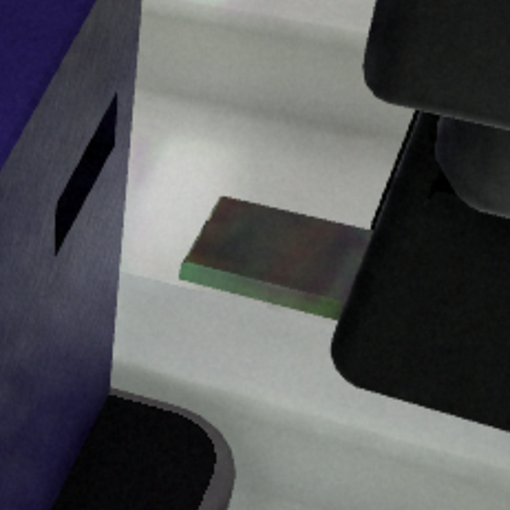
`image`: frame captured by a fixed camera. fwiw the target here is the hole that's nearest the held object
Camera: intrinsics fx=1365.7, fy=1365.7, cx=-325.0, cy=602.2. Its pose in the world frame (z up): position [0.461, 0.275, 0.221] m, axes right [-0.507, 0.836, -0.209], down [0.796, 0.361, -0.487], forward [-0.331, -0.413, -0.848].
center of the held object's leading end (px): [199, 235]
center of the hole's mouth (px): [86, 174]
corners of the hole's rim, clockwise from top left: [118, 88], [114, 145], [54, 259], [55, 205]
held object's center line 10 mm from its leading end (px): [311, 263]
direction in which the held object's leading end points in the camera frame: [-0.84, -0.36, 0.41]
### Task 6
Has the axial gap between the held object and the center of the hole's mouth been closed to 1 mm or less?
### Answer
no
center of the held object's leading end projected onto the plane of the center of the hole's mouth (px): [76, 207]
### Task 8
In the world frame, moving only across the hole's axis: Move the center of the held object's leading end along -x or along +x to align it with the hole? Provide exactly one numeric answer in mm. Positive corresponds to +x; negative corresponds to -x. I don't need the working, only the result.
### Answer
-2
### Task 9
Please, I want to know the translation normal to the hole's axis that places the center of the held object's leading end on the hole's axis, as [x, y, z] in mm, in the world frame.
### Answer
[-2.2, -0.1, 2.2]
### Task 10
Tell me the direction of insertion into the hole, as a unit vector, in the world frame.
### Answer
[0.03, -1.00, 0.00]
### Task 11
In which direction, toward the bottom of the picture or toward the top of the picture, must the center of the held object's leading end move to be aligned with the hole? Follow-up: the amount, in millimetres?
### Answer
up, 3 mm
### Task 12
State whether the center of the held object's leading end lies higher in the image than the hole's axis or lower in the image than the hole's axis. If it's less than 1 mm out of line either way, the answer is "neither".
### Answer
lower
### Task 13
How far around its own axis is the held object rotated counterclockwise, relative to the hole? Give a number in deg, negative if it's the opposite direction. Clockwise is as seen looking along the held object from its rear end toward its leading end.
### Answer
-7.5
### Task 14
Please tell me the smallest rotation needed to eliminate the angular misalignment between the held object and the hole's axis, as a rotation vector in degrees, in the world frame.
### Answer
[0, 0, 1]
